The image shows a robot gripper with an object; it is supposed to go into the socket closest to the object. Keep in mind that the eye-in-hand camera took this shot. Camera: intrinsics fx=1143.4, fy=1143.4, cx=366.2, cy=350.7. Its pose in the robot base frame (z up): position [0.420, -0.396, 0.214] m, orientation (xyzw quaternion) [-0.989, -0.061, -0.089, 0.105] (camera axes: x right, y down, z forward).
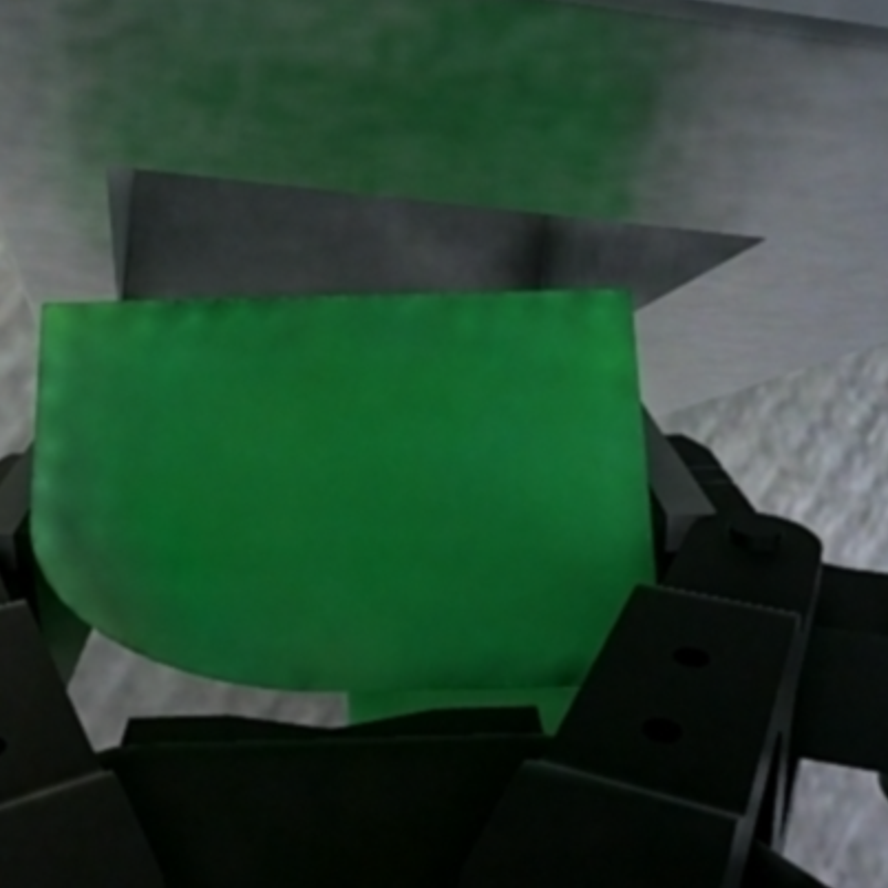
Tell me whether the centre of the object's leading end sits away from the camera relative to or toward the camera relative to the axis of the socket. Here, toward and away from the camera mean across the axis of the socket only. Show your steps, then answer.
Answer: Leading end at [345, 368], socket at [383, 290]
Gap along the axis ≈ 6.5 mm
Pushed straight in, it lands at [347, 320]
Its miss has a component of 32.2 px away from the camera
Scale that way ≈ 1.95 px/mm
Offset = 32.2 / 1.95 = 16.5 mm
Final answer: away
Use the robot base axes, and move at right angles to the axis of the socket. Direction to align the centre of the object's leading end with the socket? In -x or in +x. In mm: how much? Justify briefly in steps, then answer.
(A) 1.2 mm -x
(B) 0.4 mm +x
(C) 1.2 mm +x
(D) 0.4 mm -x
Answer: Move right ≈ 4.3 mm, along [0.98, 0.06, 0.18]
Move away from the camera ≈ -16.6 mm, along [0.18, 0.01, -0.98]
x: 4.3 × 0.98 + -16.6 × 0.18 = 1.2 mm
Final answer: C
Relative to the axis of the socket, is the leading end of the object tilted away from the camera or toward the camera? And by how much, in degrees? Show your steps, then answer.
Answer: If it were straight, the object would be seen about 79° from end-on
It's seen about 76° from end-on
Its rear end leans 79 - 76 = 3° toward the camera, so its leading end points away from the camera
Final answer: 3 degrees away
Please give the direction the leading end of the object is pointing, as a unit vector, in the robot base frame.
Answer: [-0.11, 0.99, -0.06]
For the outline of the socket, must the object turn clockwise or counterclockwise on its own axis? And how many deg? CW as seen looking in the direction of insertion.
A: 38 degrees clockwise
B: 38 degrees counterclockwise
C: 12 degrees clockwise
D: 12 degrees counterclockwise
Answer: C
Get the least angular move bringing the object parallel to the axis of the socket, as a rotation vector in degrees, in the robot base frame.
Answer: [4, 0, -3]
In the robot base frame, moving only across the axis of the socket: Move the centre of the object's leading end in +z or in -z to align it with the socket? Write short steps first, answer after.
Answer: Move right ≈ 4.3 mm, along [0.98, 0.06, 0.18]
Move away from the camera ≈ -16.6 mm, along [0.18, 0.01, -0.98]
z: 4.3 × 0.18 + -16.6 × -0.98 = 17.0 mm
Final answer: +z
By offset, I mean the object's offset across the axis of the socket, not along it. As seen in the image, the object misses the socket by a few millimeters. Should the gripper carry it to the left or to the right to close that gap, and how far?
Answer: To the right, 4.3 mm
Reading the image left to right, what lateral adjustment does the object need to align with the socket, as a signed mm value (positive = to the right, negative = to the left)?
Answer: +4.3 mm
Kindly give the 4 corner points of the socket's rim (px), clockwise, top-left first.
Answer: [105, 165], [768, 238], [543, 362], [119, 325]
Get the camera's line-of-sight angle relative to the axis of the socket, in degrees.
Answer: 75
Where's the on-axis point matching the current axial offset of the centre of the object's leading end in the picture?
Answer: [381, 343]
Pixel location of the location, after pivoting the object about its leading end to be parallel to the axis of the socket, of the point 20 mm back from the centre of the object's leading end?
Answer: [337, 520]
